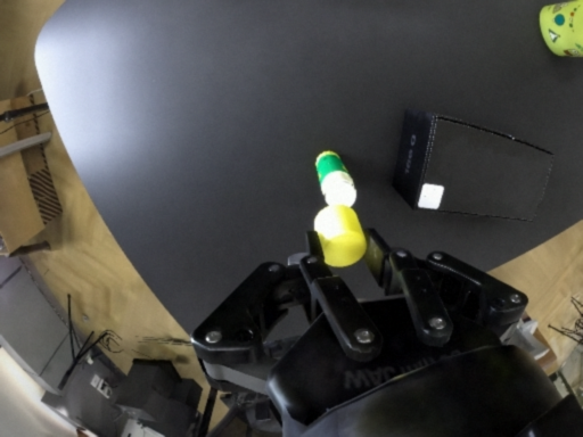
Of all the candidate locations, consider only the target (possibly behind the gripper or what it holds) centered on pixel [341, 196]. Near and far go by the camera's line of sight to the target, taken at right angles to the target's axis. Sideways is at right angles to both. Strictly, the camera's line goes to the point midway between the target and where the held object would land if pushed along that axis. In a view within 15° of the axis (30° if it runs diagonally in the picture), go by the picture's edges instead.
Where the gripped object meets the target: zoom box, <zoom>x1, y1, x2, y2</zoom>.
<zoom>240, 150, 360, 270</zoom>
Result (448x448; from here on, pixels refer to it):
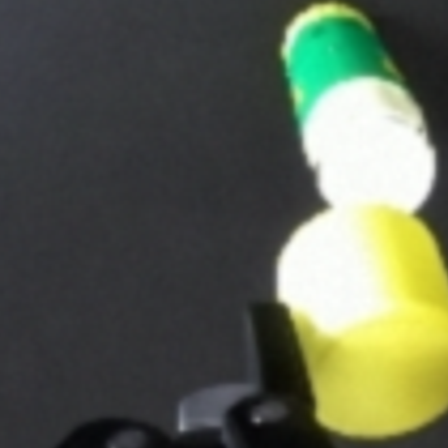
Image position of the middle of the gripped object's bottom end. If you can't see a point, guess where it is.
(358, 271)
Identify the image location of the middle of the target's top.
(379, 175)
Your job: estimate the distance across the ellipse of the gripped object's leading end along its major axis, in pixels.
163
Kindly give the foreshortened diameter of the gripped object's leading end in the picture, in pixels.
128
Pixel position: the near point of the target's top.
(363, 123)
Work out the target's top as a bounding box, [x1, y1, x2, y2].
[322, 120, 435, 227]
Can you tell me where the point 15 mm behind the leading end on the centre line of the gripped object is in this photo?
(372, 323)
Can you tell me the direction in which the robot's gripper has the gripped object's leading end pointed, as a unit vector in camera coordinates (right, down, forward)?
[-0.03, -0.59, 0.81]
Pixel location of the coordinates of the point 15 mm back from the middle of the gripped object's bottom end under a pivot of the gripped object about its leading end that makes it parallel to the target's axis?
(368, 311)
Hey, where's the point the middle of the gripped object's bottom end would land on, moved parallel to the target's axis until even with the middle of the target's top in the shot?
(339, 197)
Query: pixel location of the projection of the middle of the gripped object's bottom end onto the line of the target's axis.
(405, 245)
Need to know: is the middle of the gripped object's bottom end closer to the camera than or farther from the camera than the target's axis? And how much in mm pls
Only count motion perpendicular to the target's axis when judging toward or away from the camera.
2 mm farther
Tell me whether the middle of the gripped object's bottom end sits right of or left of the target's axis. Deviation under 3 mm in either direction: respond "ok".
Left
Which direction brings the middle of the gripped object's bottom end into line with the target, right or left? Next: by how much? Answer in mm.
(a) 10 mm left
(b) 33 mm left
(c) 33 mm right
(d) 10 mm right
d
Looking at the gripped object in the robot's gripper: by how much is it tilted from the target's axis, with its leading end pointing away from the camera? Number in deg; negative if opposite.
-10
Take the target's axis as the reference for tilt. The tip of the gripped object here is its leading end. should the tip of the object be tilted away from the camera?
yes
